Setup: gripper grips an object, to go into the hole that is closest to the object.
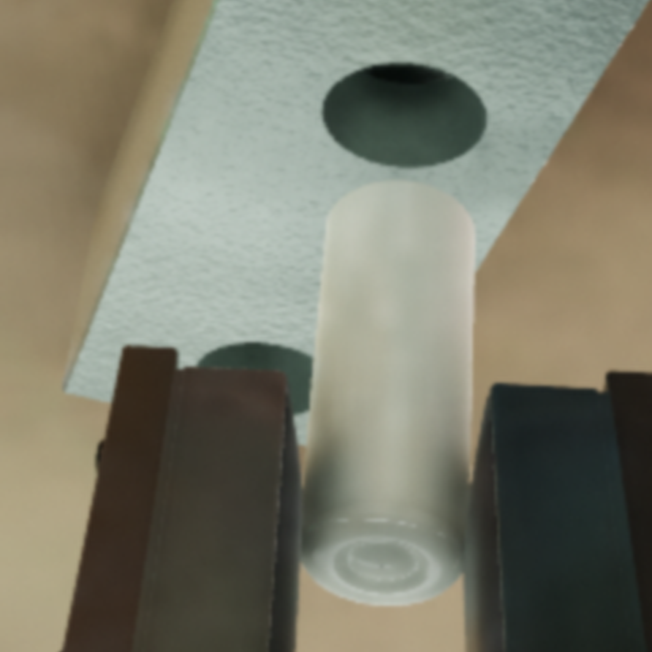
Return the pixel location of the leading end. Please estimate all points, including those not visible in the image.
(400, 228)
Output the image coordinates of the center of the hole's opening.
(404, 116)
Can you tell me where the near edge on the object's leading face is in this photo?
(403, 178)
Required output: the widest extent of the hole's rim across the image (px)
165 px
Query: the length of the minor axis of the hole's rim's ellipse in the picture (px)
104 px
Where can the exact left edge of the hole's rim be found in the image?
(321, 111)
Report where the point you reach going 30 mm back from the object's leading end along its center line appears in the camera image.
(386, 479)
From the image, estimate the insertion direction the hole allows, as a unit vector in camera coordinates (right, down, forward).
[0.07, -0.72, 0.69]
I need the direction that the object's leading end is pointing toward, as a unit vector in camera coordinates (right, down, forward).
[0.07, -0.65, 0.75]
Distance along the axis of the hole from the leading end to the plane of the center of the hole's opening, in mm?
13.3 mm
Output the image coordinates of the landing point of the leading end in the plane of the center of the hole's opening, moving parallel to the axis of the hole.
(406, 127)
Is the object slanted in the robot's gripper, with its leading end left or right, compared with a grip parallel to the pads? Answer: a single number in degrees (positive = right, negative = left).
2
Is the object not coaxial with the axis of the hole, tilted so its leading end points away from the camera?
yes
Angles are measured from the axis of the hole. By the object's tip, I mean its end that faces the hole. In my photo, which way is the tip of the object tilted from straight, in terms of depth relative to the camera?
Away from the camera
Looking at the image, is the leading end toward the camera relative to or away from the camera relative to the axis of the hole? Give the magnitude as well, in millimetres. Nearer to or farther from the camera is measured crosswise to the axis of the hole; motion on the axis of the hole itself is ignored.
away, 1.7 mm
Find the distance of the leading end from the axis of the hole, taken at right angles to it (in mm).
1.8 mm
